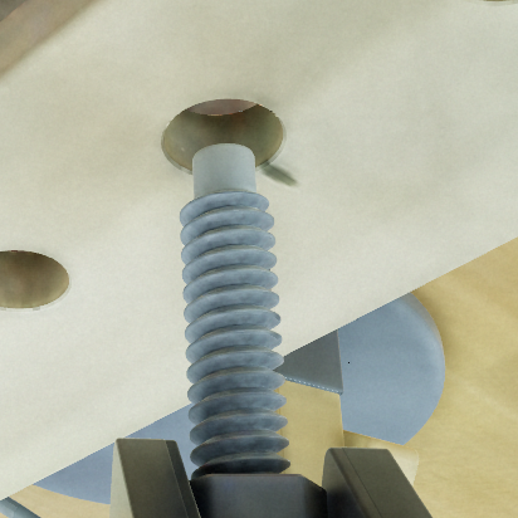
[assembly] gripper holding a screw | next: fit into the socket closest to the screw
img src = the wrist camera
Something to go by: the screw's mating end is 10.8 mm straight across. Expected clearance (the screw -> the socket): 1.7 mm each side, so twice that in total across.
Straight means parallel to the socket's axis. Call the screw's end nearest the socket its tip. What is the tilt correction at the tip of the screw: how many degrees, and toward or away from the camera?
14° away from the camera

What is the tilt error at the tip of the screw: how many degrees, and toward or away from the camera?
14° toward the camera

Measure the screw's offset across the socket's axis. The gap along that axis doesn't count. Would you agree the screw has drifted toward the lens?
Yes
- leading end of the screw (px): (223, 154)
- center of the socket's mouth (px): (223, 139)
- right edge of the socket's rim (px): (283, 135)
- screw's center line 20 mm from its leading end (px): (231, 312)
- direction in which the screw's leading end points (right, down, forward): [-0.01, -0.95, 0.32]
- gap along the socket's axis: 3.7 mm
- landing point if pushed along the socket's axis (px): (221, 130)
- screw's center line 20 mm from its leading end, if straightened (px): (231, 293)
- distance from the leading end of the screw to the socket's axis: 1.8 mm
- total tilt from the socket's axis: 14°
